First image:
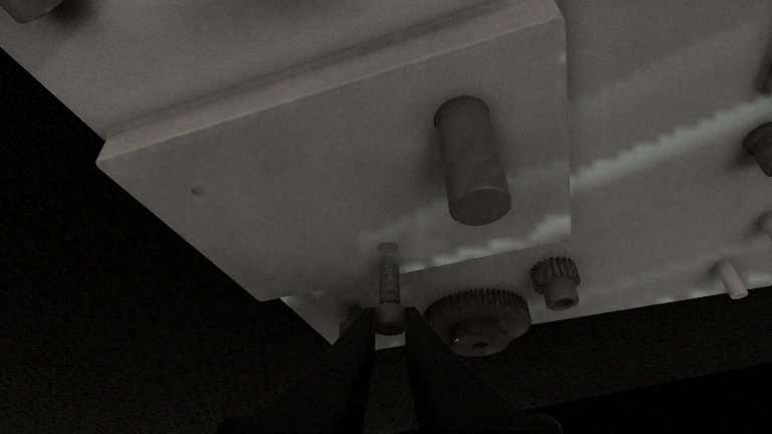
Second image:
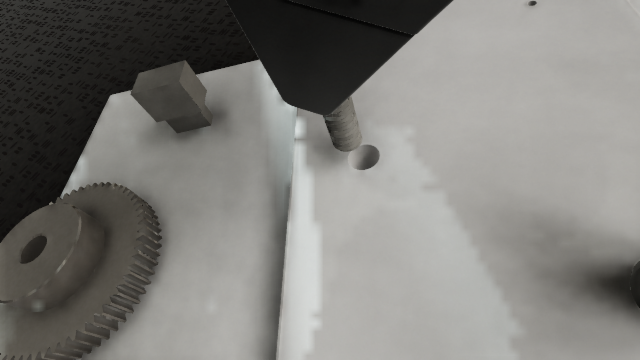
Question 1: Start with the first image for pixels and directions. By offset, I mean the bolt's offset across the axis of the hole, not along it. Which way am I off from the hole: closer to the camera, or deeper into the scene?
Deeper into the scene.
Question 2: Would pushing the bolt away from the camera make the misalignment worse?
Yes
